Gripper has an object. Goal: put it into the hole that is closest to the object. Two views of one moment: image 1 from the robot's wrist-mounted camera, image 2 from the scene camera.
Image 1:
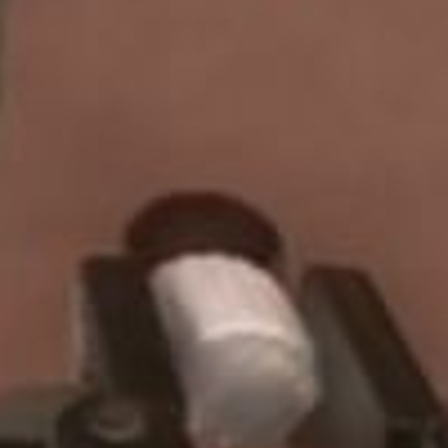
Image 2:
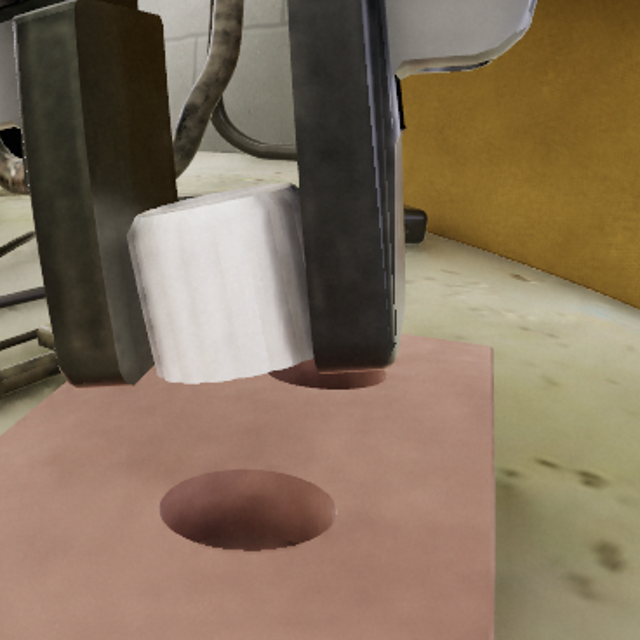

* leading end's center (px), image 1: [206, 319]
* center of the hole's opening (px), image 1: [202, 257]
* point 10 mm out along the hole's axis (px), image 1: [204, 291]
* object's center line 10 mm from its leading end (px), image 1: [228, 360]
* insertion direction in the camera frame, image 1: [0.13, -0.29, 0.95]
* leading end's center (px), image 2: [246, 351]
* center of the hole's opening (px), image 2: [247, 506]
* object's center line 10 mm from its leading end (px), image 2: [226, 257]
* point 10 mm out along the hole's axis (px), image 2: [246, 425]
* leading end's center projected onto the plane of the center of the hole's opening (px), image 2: [247, 507]
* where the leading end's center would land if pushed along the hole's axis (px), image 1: [201, 255]
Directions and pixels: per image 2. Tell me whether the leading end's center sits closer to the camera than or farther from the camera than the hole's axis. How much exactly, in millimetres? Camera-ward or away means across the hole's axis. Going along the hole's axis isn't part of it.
0.3 mm closer
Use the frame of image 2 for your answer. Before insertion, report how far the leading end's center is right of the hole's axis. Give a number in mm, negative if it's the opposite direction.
0.0
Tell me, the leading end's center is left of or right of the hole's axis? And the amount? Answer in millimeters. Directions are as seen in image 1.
0.0 mm
